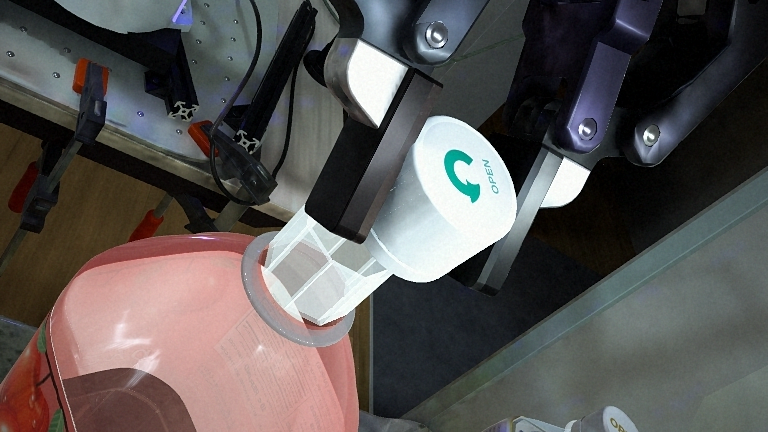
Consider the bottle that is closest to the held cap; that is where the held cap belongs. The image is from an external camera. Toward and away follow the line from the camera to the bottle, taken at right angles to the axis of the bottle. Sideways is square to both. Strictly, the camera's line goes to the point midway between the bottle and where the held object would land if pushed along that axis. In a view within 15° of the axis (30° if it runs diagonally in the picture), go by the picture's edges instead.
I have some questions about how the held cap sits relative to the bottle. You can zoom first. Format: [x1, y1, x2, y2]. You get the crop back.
[270, 50, 550, 330]
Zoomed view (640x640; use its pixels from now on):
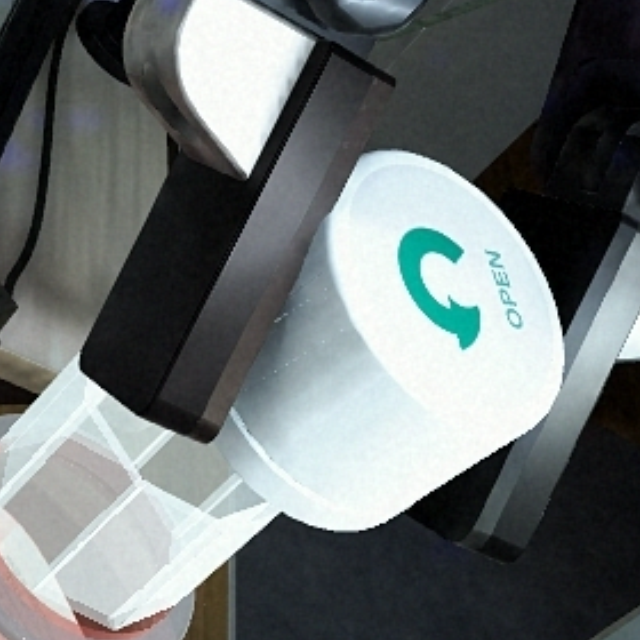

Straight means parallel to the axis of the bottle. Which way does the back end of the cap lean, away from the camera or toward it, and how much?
Toward the camera, 9.3 degrees.

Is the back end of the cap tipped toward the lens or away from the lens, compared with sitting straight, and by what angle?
Toward the lens, 9.3°

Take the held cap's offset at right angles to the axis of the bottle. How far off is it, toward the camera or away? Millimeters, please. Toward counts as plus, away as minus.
-7.0 mm

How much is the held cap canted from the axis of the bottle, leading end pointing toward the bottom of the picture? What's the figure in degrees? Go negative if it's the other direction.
-5.4

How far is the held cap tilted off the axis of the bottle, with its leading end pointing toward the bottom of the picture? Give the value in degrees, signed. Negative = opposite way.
-5.4

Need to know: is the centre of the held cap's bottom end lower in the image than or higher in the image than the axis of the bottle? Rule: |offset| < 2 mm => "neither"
Lower

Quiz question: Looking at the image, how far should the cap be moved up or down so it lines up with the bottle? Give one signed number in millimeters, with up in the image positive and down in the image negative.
+5.8 mm

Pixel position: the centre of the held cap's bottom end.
x=305, y=389

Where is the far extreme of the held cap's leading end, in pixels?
x=374, y=324

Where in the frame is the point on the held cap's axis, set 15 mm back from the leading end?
x=399, y=323

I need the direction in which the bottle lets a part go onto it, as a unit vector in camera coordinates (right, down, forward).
[-0.60, 0.57, 0.55]

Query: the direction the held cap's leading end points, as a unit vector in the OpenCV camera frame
[-0.59, 0.44, 0.68]

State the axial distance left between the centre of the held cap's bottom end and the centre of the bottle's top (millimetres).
8.5 mm

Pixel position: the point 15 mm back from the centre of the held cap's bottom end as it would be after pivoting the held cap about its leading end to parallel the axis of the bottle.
x=399, y=302
